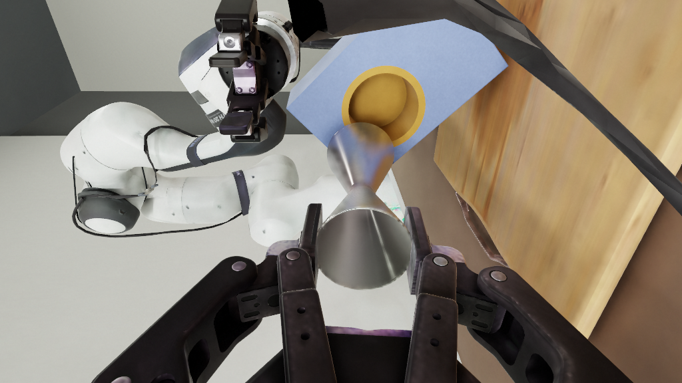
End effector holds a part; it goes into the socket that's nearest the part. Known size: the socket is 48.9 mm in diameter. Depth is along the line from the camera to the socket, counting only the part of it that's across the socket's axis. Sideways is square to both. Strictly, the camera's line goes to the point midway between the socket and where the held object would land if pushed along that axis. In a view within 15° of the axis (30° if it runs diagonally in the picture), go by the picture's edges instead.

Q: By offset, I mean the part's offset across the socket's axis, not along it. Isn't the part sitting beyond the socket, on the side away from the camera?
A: Yes
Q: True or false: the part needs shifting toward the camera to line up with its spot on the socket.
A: True
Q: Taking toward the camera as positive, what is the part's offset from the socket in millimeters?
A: -20.5 mm
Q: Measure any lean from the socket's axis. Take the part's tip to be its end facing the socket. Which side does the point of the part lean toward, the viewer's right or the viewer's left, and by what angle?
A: The viewer's right, 5°
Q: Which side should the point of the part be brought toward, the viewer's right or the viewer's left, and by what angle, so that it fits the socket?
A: The viewer's left, 5°
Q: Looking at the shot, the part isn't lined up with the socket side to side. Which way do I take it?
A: Right
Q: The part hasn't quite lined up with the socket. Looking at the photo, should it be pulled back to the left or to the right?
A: It should be pulled back to the right.
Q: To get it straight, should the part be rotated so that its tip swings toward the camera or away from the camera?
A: Toward the camera
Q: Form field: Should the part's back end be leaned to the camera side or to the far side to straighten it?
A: The back end should be leaned 4° to the far side.
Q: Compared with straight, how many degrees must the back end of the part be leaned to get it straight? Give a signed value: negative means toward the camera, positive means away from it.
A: +4°
